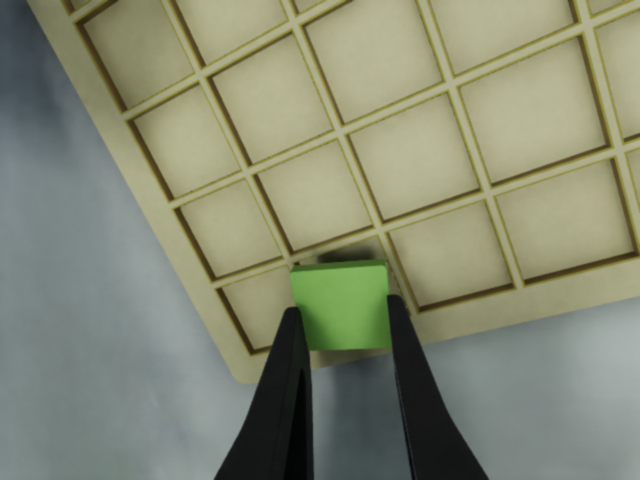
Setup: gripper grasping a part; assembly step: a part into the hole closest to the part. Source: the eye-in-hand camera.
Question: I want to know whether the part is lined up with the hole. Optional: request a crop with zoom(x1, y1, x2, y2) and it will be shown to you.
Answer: zoom(240, 170, 470, 400)
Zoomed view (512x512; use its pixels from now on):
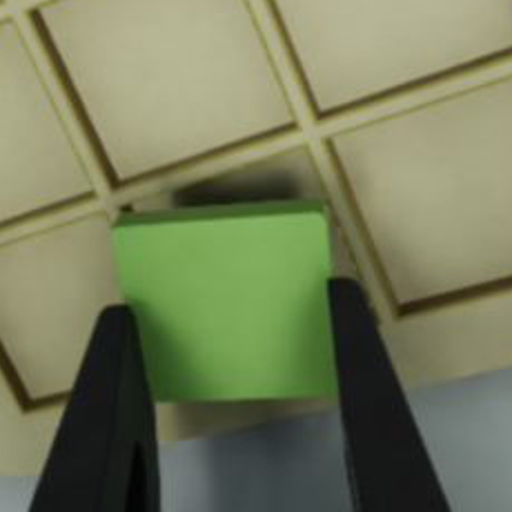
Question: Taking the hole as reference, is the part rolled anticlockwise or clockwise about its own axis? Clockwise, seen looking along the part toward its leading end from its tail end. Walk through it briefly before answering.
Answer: Across its leading end, its midline runs from x=131, y=301 to x=336, y=290
Matched to the hole, that would run from x=140, y=325 to x=329, y=265
So it's rolled about 16° clockwise
Final answer: Clockwise
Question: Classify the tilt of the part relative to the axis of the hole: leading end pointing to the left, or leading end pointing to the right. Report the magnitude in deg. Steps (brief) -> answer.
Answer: Leading end at x=232, y=296
10 mm back along its center line: x=223, y=343
If it were straight, that would be at x=214, y=339
The difference has a component of 10.3 px to the right
At about 9.01 px/mm, that's 10.3 / 9.01 = 1.1 mm
Its tail end leans asin(1.1 / 10) = 6° that way, so its leading end points to the left
Final answer: 6° left
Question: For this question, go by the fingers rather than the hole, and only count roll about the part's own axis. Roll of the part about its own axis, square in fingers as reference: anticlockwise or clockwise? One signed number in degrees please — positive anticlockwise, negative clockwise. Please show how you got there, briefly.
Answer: Across its leading end, its midline runs from x=131, y=301 to x=336, y=290
Square in the fingers, that would run from x=131, y=301 to x=336, y=290
So it's rolled about 0°
Final answer: 0
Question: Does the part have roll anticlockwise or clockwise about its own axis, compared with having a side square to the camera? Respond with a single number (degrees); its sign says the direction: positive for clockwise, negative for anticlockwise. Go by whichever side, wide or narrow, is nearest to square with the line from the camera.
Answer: -16
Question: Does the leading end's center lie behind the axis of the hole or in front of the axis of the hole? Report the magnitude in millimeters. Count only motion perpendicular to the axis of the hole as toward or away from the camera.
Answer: 1.8 mm in front
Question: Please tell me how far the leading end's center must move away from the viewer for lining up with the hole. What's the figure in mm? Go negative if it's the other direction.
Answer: 1.8
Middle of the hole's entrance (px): x=247, y=264
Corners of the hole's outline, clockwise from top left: x=120, y=208, x=305, y=147, x=378, y=322, x=196, y=368
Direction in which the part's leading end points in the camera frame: [0.14, -0.40, 0.90]
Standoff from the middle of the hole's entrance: 11.8 mm
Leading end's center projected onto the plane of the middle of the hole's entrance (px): x=249, y=252
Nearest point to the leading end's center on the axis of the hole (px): x=229, y=308
